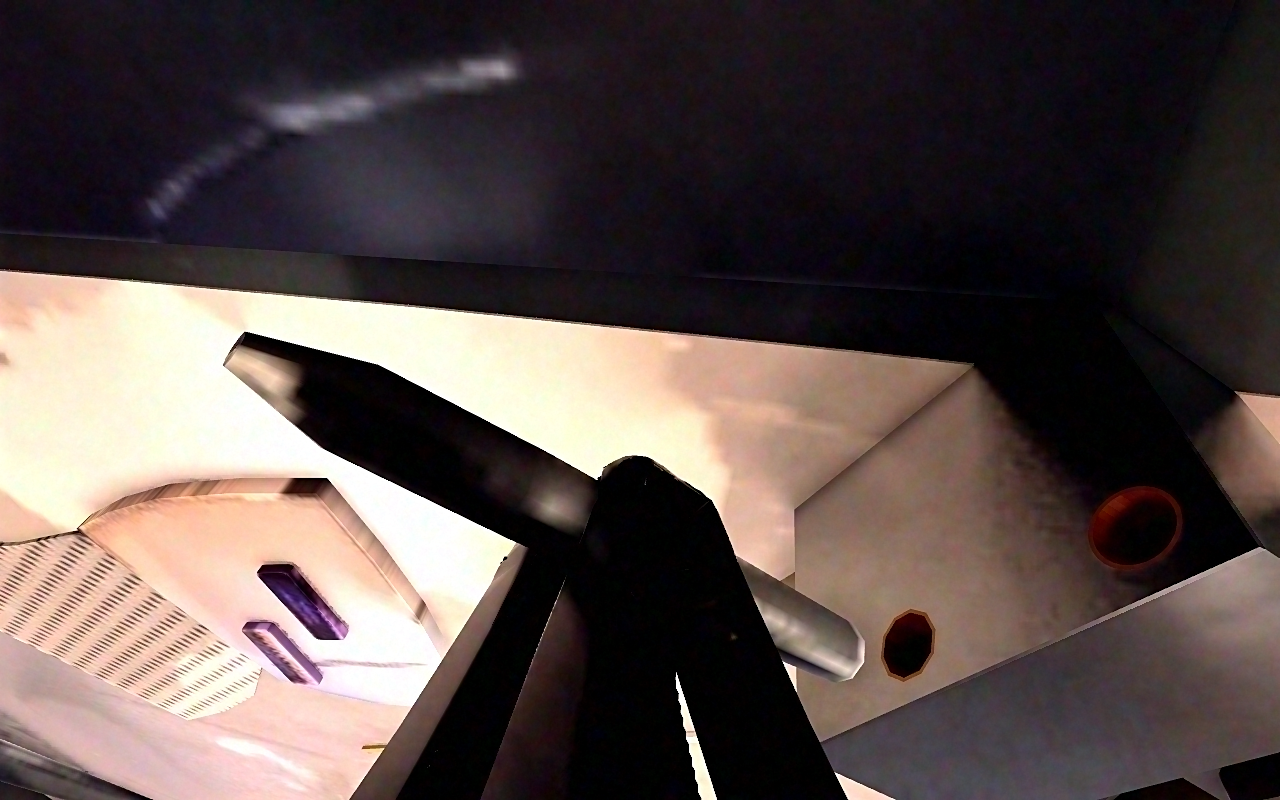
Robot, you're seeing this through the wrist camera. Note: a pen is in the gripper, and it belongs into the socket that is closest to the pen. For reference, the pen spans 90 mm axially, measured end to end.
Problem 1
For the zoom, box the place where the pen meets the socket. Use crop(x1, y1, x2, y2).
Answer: crop(680, 490, 990, 800)
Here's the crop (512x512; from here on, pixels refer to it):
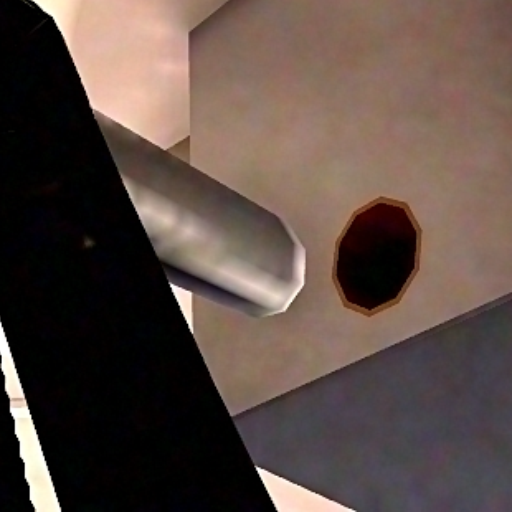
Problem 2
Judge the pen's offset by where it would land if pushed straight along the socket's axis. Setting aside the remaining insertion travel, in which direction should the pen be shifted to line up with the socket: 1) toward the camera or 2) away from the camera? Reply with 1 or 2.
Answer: 2
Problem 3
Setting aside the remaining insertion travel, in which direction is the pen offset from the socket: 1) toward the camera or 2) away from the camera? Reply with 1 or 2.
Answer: 1
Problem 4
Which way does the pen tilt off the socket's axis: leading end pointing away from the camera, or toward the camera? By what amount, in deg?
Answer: Away, 25°
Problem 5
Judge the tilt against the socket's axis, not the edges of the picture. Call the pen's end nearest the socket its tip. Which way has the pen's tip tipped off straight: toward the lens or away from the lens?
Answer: Away from the lens, by 25°.
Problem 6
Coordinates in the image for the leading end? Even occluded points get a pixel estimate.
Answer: [257, 264]
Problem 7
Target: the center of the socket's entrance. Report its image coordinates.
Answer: [375, 254]
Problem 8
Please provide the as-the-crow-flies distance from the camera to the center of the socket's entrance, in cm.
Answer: 12.4 cm
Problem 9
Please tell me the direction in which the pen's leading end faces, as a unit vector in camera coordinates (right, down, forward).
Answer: [0.66, 0.47, 0.59]
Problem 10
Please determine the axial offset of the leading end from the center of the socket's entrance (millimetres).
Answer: 14.3 mm
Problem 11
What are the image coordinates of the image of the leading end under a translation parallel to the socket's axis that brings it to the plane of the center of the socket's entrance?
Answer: [376, 323]
